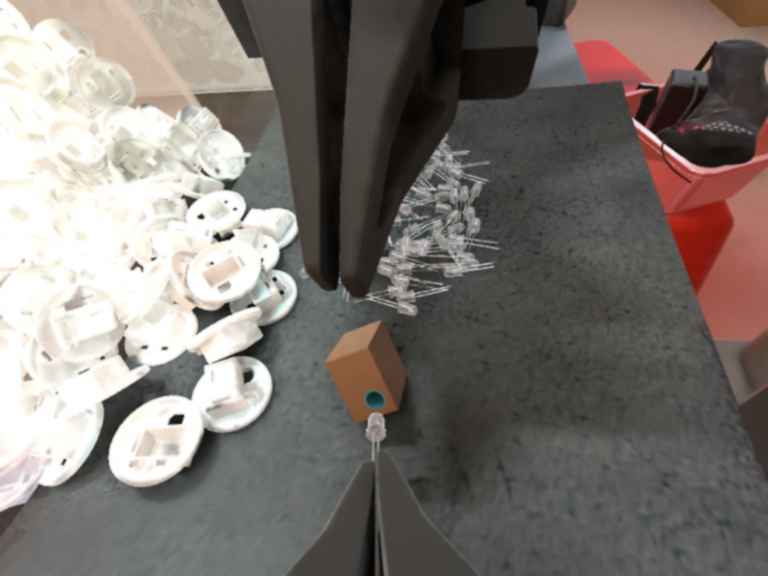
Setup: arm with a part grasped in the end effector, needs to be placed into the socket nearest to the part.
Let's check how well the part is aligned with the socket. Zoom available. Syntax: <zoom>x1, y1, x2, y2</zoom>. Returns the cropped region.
<zoom>280, 350, 430, 500</zoom>
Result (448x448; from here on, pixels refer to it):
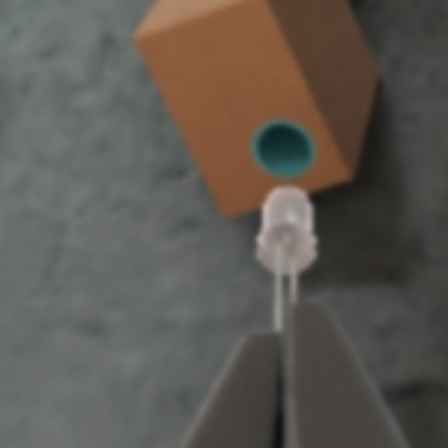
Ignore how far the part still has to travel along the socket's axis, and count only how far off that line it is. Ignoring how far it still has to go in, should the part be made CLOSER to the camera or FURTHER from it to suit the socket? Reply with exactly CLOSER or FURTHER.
FURTHER
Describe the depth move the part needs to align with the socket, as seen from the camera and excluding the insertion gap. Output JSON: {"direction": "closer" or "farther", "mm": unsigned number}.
{"direction": "farther", "mm": 4}
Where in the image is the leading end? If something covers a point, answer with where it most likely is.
(288, 198)
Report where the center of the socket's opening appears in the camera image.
(283, 149)
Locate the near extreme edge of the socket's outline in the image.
(291, 126)
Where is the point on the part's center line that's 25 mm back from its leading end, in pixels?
(281, 373)
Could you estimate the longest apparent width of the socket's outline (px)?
55 px
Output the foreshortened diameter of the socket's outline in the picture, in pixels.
47 px
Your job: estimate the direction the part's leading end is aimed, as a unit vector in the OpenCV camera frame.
[0.01, -0.28, 0.96]
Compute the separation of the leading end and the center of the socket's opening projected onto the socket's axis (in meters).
0.014 m
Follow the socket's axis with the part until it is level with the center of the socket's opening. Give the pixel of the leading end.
(311, 127)
